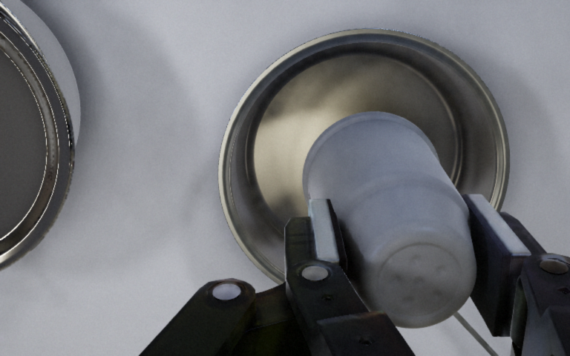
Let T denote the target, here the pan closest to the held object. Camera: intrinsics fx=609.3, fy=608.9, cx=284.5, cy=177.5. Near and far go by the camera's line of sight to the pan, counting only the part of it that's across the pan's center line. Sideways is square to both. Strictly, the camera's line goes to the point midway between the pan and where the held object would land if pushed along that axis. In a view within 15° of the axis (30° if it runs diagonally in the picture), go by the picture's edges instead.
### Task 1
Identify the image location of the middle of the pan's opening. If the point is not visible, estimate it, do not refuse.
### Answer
(364,178)
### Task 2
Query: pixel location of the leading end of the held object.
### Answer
(369,176)
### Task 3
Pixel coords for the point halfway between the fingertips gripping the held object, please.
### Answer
(390,226)
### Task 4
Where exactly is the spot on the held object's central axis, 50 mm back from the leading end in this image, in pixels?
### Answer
(400,241)
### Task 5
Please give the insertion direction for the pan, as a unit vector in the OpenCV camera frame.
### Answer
[-0.03, -0.32, 0.95]
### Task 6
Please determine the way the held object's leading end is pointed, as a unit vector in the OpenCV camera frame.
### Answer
[-0.03, -0.34, 0.94]
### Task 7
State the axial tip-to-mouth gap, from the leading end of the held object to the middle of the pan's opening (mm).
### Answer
1.9 mm
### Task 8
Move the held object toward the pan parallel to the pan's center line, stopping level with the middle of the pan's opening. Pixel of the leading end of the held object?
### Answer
(368,175)
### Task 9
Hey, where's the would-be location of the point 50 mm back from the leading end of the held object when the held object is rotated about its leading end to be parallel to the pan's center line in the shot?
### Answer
(400,237)
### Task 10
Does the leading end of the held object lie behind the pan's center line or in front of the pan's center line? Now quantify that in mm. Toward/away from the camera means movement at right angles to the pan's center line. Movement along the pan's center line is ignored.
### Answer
in front, 0.3 mm
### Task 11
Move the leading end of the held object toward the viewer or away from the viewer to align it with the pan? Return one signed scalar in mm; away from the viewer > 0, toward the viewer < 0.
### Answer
+0.3
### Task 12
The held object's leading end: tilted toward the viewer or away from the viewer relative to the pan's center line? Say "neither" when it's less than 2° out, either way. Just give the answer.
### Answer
neither
